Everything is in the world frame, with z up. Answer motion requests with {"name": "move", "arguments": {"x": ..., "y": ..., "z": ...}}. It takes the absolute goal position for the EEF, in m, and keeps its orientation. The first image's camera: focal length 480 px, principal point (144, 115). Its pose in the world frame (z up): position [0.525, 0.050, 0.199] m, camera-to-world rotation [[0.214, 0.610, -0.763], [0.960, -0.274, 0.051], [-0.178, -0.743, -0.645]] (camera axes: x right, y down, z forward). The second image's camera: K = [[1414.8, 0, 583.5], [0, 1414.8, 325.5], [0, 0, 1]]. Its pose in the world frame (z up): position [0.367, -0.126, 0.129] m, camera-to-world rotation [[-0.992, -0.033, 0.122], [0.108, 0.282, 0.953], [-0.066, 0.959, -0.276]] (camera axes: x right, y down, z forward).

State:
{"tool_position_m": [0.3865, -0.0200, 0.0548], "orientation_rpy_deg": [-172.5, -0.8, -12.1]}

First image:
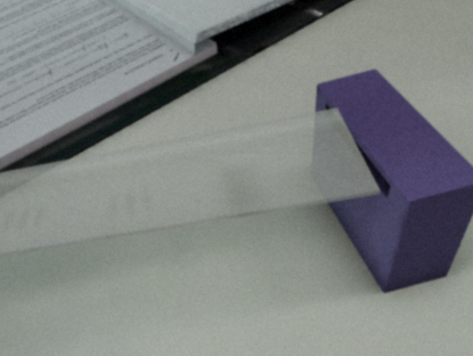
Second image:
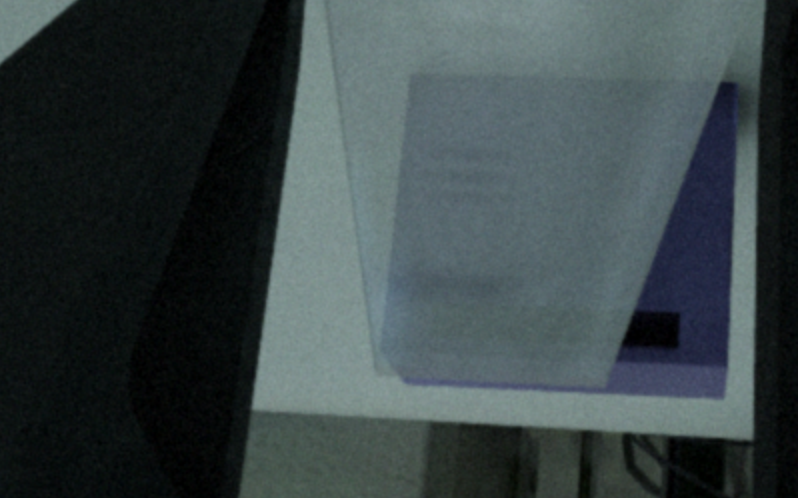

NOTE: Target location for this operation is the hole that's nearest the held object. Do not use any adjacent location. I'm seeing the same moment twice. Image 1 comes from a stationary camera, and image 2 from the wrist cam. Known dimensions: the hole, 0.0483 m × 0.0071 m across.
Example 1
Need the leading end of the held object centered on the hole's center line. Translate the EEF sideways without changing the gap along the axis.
{"name": "move", "arguments": {"x": 0.3759, "y": -0.0196, "z": 0.0423}}
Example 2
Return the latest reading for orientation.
[-172.5, -0.8, -12.1]
